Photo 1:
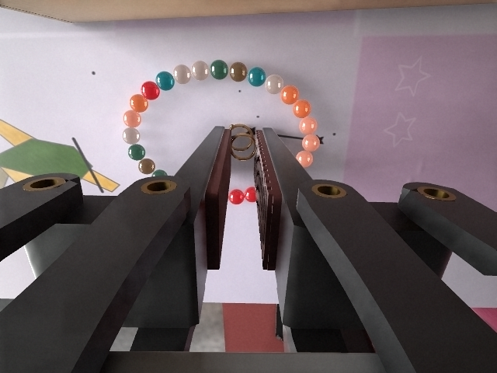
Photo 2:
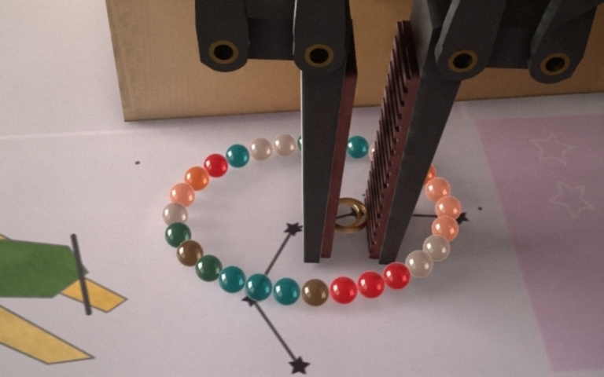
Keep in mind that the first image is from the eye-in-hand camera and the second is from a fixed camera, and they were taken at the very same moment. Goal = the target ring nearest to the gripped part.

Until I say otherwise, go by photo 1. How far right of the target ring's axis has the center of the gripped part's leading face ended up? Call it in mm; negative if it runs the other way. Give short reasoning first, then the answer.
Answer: Leading end at [243, 146], target ring at [239, 137]
Gap along the axis ≈ 1.6 mm
Pushed straight on, it lands at [244, 145]
Its miss has a component of 4.8 px right
Scale that way ≈ 2.17 px/mm
Offset = 4.8 / 2.17 = 2.2 mm
Final answer: 2.2
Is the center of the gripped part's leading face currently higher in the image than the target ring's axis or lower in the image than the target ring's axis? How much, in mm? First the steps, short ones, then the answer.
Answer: Leading end at [243, 146], target ring at [239, 137]
Gap along the axis ≈ 1.6 mm
Pushed straight on, it lands at [244, 145]
Its miss has a component of 7.6 px down in the image
Scale that way ≈ 2.15 px/mm
Offset = 7.6 / 2.15 = 3.5 mm
Final answer: 3.5 mm lower
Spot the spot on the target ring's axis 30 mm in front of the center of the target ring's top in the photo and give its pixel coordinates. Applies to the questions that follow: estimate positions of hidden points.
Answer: [232, 156]
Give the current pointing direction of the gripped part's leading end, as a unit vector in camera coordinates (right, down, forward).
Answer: [-0.02, -0.40, 0.92]
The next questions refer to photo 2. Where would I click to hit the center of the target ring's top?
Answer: [340, 211]
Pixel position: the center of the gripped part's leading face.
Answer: [348, 217]
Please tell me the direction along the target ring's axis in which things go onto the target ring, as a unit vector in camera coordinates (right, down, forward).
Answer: [0.01, 0.66, 0.75]
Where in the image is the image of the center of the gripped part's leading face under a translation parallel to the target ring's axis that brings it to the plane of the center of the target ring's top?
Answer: [348, 220]
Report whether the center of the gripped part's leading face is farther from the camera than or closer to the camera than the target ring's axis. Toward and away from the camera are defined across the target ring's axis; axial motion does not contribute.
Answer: Closer
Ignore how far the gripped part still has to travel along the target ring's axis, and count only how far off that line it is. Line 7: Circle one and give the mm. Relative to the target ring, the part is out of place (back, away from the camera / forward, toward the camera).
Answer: Forward, toward the camera, 3.2 mm
